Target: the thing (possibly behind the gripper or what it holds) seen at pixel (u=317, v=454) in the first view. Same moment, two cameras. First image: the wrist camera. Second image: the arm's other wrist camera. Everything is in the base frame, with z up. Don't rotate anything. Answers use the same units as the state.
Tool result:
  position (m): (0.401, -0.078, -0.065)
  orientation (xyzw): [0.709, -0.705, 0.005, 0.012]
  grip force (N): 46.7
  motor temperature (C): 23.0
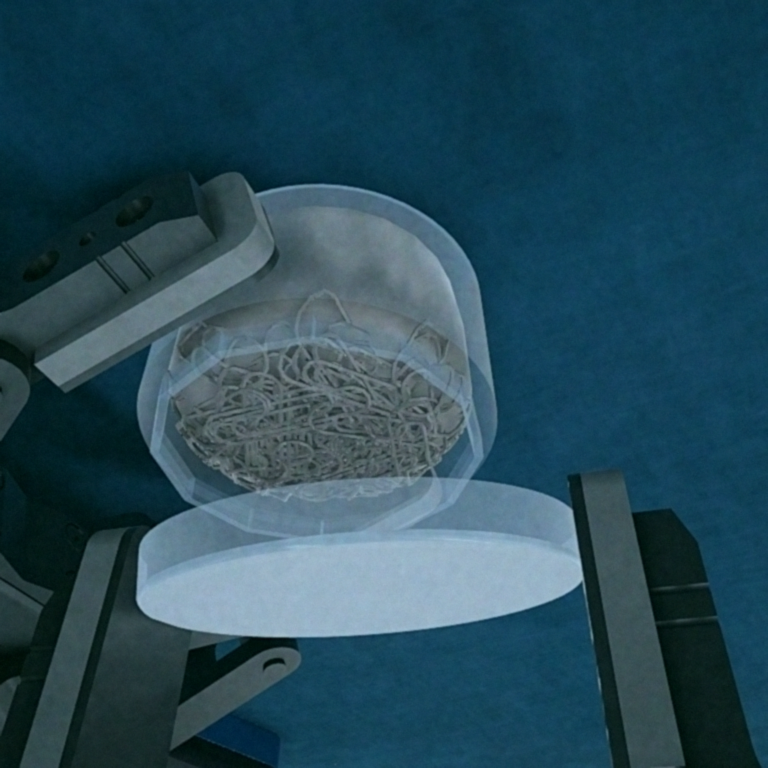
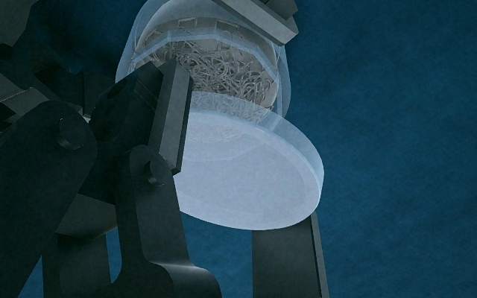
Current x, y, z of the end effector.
(0.401, -0.078, -0.065)
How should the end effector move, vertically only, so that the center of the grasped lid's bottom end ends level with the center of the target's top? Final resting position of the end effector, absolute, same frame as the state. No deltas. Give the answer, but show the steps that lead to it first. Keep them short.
Now at (0.401, -0.078, -0.065)
Move by (0.000, 0.000, -0.021)
x: 0.401 + 0.000 = 0.401
y: -0.078 + 0.000 = -0.078
z: -0.065 - 0.021 = -0.086
Answer: (0.401, -0.078, -0.086)
